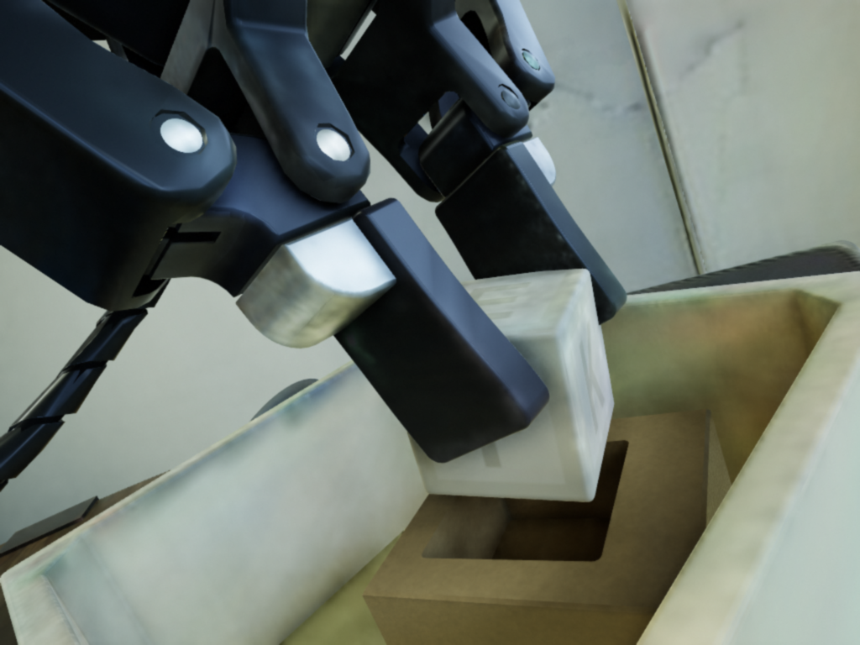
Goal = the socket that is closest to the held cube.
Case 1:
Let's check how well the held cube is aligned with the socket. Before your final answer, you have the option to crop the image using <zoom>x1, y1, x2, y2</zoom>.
<zoom>330, 215, 760, 645</zoom>
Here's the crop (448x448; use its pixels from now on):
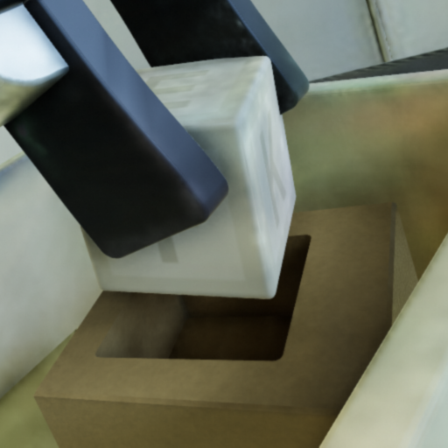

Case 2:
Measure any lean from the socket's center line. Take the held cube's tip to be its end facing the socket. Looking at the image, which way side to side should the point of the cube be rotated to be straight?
Right

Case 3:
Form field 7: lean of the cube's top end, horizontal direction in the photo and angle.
Right, 6°
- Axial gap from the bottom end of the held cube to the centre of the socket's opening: 6.1 mm
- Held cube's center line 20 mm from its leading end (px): [179, 144]
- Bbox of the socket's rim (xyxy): [92, 234, 312, 361]
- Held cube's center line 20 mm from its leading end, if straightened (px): [166, 145]

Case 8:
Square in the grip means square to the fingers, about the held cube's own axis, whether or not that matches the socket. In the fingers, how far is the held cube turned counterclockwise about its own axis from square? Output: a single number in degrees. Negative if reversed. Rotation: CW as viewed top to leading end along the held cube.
13
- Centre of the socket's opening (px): [207, 292]

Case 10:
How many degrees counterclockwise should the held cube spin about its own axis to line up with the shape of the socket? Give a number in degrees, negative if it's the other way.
-2

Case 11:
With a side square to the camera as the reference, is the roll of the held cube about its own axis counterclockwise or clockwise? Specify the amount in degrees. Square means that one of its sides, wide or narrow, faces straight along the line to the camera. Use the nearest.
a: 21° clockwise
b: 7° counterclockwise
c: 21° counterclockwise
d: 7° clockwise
a
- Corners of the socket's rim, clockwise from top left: [158, 247], [312, 234], [281, 361], [92, 357]

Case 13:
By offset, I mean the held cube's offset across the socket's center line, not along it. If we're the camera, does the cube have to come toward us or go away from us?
toward us

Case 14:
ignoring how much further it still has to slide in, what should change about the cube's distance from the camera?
make it closer
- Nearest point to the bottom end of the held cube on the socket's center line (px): [196, 263]
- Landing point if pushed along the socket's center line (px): [213, 271]
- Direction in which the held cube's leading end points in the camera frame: [0.25, 0.91, 0.32]
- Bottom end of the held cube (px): [203, 243]

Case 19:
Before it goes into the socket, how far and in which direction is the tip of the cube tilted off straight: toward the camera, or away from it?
5° away from the camera

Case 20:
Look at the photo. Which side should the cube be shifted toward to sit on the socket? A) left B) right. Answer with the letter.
A
